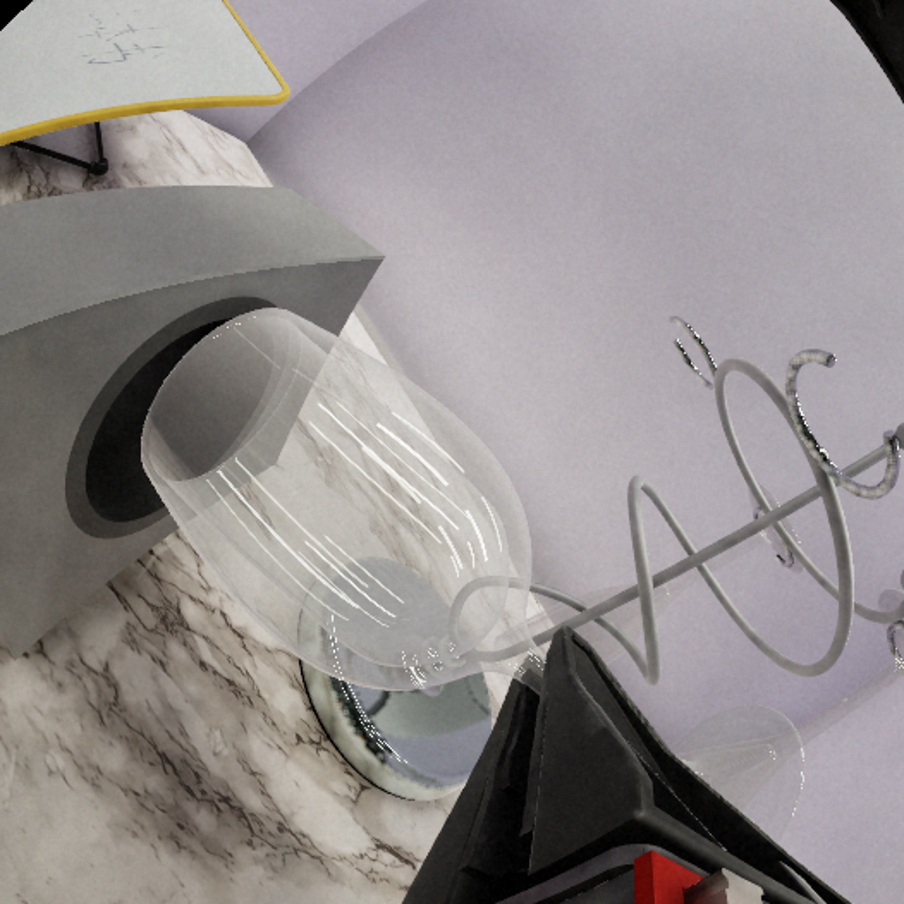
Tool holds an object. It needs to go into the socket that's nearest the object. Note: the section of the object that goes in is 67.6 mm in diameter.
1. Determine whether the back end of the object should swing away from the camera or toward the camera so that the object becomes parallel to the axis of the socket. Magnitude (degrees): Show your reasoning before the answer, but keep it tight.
If it were straight, the object would be seen about 63° from end-on
It's seen about 59° from end-on
Its back end leans 63 - 59 = 4° toward the camera, so its leading end points away from the camera
Answer: 4° away

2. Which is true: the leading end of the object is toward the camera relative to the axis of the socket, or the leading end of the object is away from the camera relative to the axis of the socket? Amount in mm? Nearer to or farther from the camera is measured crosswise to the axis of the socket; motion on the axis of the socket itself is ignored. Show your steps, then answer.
Leading end at [227, 401], socket at [185, 425]
Gap along the axis ≈ 7.0 mm
Pushed straight in, it lands at [212, 386]
Its miss has a component of 6.4 px toward the camera
Scale that way ≈ 1.68 px/mm
Offset = 6.4 / 1.68 = 3.8 mm
Answer: 3.8 mm toward
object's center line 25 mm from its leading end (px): [287, 457]
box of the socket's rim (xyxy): [85, 318, 274, 521]
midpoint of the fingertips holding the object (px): [578, 677]
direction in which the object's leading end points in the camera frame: [-0.76, -0.65, -0.07]
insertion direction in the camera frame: [-0.75, -0.65, -0.13]
